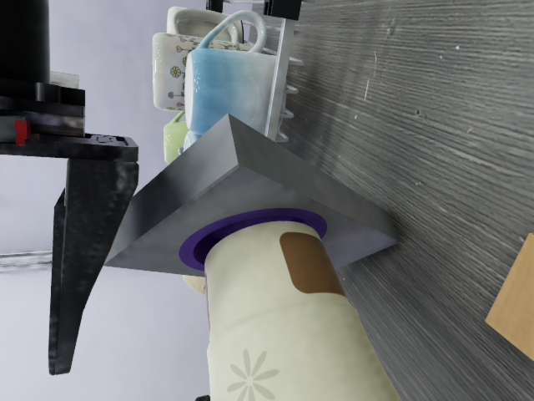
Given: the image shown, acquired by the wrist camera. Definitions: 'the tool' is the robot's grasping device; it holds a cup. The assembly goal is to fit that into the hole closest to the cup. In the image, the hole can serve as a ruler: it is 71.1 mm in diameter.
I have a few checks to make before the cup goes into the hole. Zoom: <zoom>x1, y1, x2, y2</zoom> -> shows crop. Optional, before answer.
<zoom>160, 91, 470, 401</zoom>
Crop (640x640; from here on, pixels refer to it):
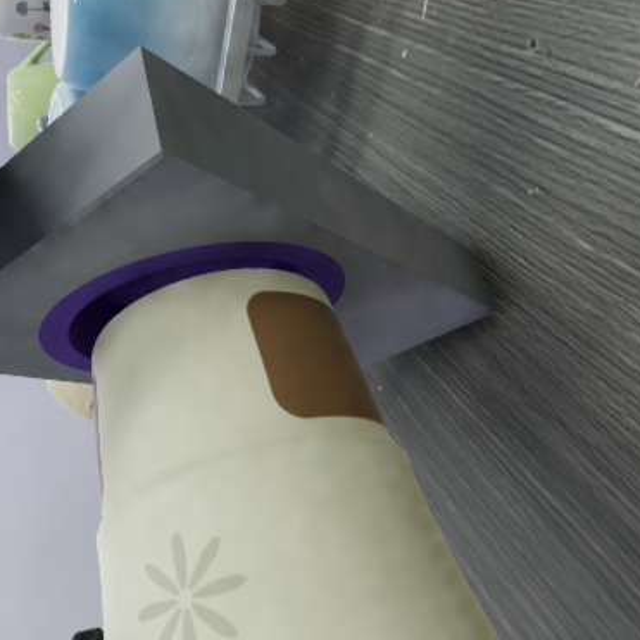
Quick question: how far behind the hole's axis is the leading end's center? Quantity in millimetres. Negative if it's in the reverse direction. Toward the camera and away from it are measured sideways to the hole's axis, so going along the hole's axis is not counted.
-6.9
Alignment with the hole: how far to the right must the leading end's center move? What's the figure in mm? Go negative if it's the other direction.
-3.9
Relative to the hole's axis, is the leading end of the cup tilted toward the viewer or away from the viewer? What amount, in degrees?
8 deg away
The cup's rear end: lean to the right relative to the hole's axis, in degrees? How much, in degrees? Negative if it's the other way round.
1
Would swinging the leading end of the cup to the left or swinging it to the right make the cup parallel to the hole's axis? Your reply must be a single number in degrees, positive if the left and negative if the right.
-1
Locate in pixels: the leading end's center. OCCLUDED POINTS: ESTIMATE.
(213, 332)
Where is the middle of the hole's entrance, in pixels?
(196, 319)
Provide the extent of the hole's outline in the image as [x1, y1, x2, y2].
[68, 257, 318, 366]
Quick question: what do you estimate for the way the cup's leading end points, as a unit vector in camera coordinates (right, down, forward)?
[-0.21, -0.77, 0.60]
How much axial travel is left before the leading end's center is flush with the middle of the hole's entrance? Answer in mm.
7.6 mm
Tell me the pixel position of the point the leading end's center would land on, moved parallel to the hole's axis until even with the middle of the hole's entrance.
(208, 306)
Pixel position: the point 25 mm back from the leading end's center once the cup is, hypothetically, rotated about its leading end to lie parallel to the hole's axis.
(233, 425)
